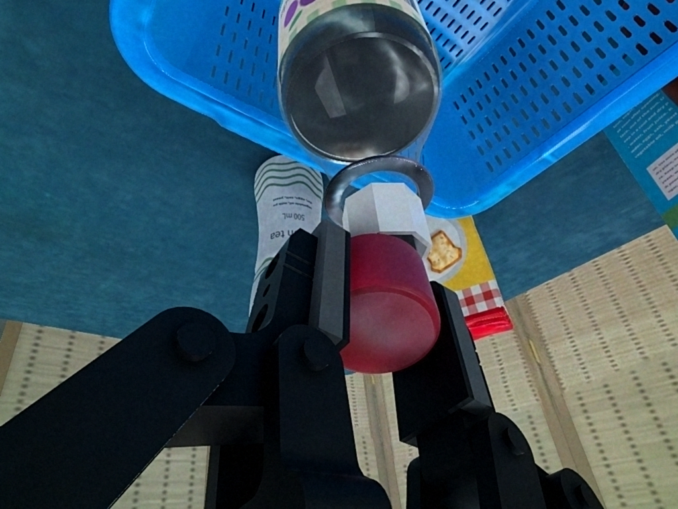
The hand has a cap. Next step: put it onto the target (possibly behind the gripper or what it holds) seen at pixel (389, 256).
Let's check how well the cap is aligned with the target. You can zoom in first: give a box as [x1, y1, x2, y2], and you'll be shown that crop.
[250, 200, 490, 440]
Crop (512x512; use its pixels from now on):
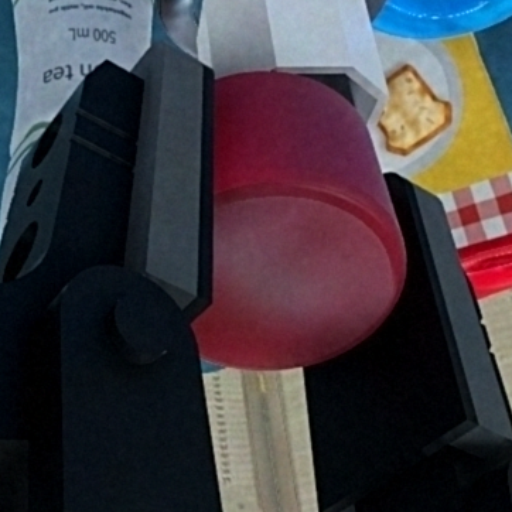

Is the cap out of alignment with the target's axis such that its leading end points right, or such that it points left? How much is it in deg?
0 degrees

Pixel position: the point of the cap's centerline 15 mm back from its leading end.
(268, 251)

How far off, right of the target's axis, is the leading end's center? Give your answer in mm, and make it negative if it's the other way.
-6.0

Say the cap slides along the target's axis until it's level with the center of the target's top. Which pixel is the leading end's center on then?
(251, 125)

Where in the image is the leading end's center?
(257, 169)

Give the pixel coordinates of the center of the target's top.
(297, 119)

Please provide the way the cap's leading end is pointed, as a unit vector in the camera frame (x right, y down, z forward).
[-0.01, -0.56, 0.83]

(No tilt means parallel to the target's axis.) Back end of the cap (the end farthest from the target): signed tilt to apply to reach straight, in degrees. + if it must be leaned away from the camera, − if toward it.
22°
